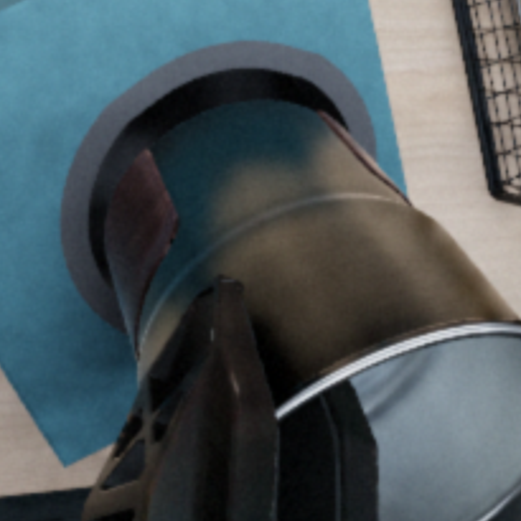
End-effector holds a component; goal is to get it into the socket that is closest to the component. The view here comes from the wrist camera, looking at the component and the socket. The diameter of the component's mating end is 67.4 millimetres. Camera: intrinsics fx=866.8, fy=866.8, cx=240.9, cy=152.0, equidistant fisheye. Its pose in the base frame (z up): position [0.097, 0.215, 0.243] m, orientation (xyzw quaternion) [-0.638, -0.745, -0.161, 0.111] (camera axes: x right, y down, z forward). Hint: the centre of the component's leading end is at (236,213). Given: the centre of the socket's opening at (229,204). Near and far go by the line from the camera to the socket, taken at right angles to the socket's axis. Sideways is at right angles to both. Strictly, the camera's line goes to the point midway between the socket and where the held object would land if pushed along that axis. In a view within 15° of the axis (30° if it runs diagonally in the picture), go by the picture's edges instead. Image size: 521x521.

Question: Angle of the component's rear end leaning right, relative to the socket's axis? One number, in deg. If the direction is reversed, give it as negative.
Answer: -9
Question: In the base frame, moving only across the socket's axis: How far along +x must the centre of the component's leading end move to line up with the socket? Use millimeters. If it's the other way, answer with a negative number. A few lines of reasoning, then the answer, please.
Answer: Move right ≈ 0.3 mm, along [-0.78, 0.60, 0.16]
Move farther from the camera ≈ 0.6 mm, along [0.56, 0.79, -0.26]
x: 0.3 × -0.78 + 0.6 × 0.56 = 0.1 mm
Final answer: 0.1
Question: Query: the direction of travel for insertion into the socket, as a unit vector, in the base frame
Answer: [-0.28, -0.11, -0.95]
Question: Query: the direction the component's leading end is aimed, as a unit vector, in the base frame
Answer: [-0.43, -0.07, -0.90]
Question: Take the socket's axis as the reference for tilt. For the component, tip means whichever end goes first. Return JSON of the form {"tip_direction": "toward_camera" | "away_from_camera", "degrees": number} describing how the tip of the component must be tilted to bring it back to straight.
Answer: {"tip_direction": "away_from_camera", "degrees": 4}
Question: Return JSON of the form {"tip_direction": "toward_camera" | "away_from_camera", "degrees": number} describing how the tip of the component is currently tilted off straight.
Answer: {"tip_direction": "toward_camera", "degrees": 4}
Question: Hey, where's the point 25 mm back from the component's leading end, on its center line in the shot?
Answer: (273,279)
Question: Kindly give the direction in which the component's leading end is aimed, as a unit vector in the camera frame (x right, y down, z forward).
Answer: [-0.33, -0.52, 0.79]
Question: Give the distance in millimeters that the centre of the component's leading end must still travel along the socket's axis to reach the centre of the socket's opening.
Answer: 5.4 mm
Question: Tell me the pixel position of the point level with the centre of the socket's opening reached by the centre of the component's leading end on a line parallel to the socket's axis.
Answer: (227,203)
